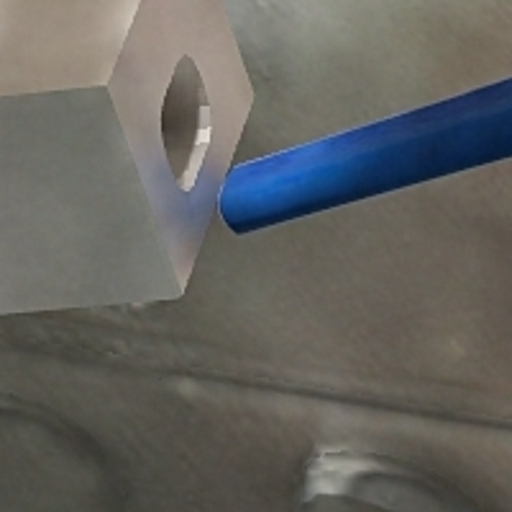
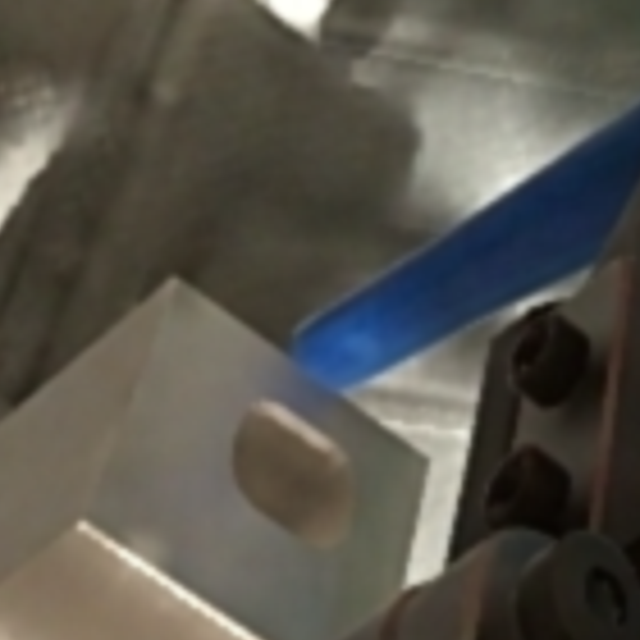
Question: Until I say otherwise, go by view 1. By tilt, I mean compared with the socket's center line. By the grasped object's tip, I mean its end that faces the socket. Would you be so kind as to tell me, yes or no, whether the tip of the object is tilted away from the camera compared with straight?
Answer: Yes

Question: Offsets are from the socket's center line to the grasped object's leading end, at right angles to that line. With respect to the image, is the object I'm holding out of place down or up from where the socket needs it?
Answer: down

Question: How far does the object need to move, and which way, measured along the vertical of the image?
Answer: 9 mm toward the top

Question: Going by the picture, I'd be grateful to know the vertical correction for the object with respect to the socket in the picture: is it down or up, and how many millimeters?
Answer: Up, 9 mm

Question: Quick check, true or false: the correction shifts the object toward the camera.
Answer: True

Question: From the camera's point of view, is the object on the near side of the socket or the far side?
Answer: The far side.

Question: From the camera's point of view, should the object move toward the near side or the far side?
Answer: Toward the near side.

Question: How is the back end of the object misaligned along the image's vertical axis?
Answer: Tilted up

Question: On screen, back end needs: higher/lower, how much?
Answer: Lower, 11°

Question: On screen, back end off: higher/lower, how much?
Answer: Higher, 11°
